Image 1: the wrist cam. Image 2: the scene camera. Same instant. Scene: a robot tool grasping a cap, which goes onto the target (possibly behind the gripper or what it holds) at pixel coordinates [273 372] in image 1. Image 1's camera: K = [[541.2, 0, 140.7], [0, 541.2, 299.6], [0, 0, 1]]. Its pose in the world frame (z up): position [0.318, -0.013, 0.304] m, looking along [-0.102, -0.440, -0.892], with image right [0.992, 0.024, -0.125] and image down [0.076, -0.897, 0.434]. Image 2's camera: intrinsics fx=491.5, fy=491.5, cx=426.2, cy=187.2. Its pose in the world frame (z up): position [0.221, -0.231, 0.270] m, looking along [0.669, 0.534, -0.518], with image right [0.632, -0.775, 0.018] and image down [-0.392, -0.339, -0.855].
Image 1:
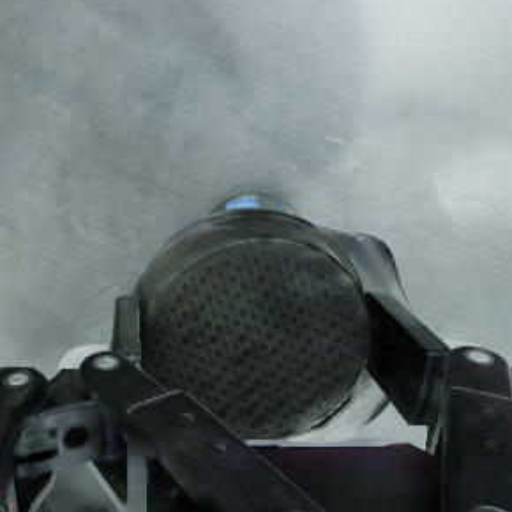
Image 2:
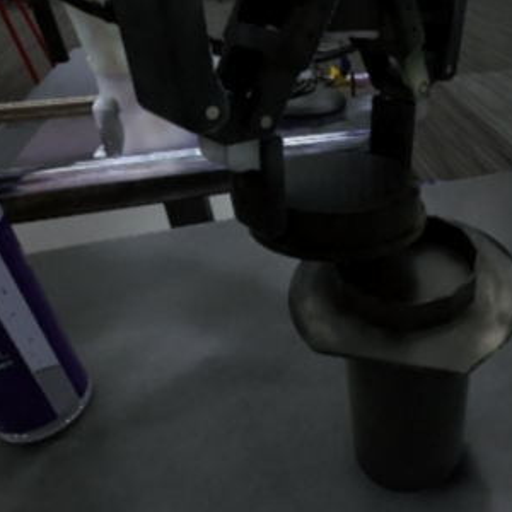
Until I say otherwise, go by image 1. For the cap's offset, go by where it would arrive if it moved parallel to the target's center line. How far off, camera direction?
29 mm too close to the camera.
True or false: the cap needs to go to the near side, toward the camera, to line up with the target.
False
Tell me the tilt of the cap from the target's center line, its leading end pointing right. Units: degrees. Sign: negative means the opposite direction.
-8
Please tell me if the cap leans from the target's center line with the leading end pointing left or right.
Left
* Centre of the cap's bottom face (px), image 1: [243, 321]
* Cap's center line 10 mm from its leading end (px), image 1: [249, 336]
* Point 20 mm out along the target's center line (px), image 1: [278, 406]
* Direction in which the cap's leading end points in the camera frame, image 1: [-0.02, -0.40, 0.92]
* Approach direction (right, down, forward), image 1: [0.12, -0.43, 0.89]
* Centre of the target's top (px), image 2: [408, 252]
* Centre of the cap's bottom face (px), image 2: [339, 217]
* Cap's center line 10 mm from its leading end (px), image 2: [339, 195]
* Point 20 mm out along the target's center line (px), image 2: [407, 214]
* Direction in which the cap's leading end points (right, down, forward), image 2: [-0.07, 0.92, 0.39]
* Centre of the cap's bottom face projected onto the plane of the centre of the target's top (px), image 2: [341, 242]
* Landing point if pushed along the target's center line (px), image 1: [241, 302]
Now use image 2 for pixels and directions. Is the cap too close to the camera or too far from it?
Too far
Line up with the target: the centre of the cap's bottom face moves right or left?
Right
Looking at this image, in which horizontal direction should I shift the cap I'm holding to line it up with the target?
To the right.
